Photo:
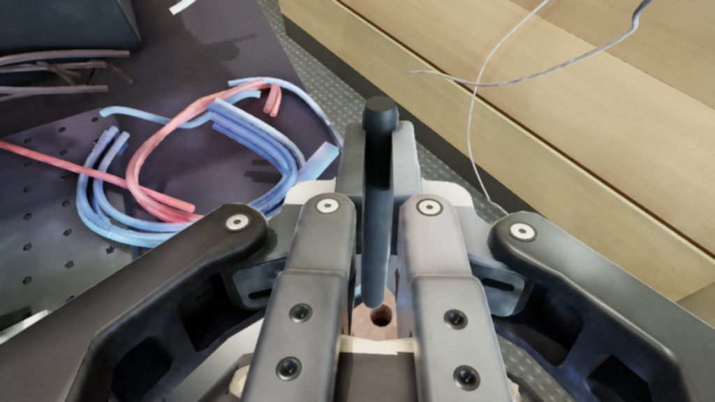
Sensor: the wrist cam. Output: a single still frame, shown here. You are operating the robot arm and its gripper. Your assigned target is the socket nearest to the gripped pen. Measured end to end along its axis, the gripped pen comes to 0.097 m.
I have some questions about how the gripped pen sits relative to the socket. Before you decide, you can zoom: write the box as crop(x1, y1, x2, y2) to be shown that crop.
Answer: crop(300, 240, 420, 360)
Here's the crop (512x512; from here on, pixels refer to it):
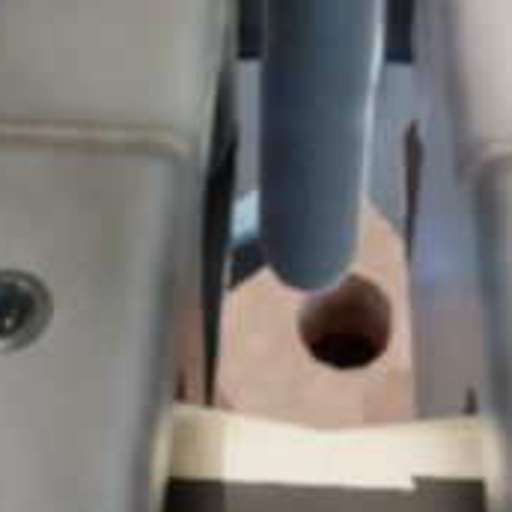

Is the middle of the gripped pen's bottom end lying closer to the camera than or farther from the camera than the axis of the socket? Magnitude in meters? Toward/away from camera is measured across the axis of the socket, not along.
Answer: 0.002 m closer

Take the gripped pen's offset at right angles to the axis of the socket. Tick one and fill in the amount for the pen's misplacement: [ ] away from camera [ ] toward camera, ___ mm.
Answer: Toward camera, 2 mm

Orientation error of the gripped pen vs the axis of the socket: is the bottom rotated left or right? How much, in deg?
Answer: 1° left

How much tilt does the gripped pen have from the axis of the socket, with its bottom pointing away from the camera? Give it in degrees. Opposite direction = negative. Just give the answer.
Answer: -16

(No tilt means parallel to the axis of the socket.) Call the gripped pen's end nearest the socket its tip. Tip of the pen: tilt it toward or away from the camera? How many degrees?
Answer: Away, 16°
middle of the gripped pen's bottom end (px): (308, 255)
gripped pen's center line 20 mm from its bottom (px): (313, 137)
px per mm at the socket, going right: 8.4
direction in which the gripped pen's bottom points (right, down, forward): [0.00, 0.74, 0.68]
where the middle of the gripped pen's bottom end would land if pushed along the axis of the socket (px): (310, 337)
